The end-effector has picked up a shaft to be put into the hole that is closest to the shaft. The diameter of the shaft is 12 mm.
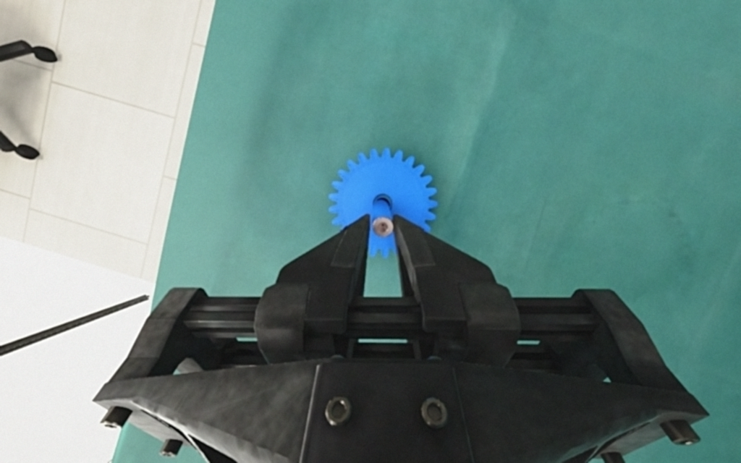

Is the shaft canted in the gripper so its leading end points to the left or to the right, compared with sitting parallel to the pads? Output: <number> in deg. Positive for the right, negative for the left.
-1.6
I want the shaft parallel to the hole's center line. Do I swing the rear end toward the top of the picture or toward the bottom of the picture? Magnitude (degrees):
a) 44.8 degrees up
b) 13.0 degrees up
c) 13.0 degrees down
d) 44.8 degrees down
b
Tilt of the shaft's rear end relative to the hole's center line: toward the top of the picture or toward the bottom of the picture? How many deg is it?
Down, 13.0 degrees
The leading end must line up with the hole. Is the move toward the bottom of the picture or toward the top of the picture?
Up
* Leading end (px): x=380, y=207
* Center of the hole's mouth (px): x=382, y=203
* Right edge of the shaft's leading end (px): x=388, y=207
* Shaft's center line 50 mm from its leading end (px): x=383, y=227
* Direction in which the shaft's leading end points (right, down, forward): [0.01, -0.30, 0.95]
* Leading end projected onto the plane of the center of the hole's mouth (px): x=380, y=207
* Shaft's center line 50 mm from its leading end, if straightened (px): x=380, y=206
